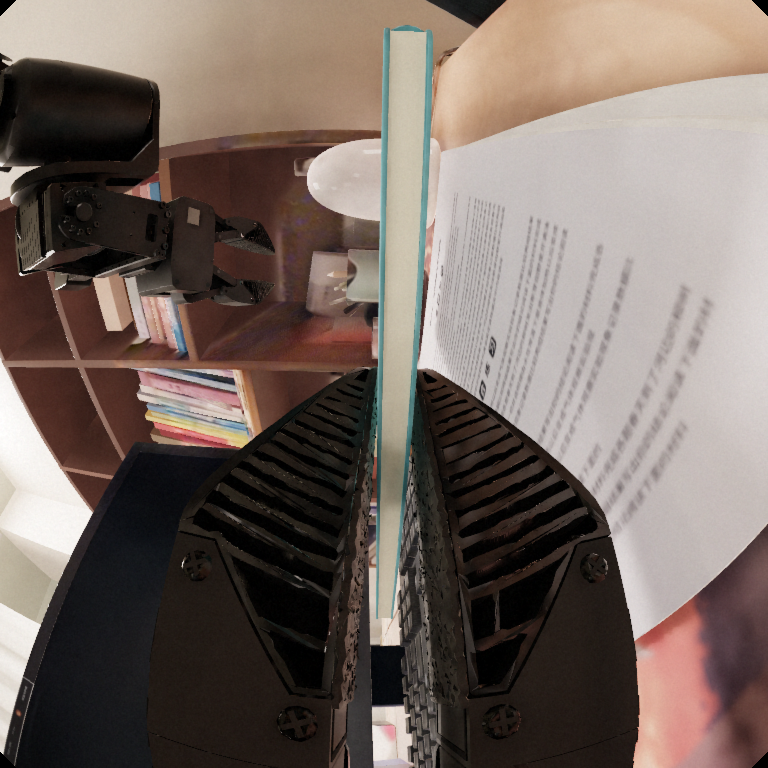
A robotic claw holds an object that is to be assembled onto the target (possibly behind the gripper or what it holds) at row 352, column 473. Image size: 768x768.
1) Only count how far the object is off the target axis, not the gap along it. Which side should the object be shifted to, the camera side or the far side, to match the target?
The far side, 16 mm.

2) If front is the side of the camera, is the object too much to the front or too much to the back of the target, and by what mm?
Too much to the front, 16 mm.

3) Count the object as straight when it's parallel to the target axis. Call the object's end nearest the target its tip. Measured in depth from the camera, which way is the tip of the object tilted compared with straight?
Toward the camera

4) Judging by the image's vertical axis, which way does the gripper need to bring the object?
Down
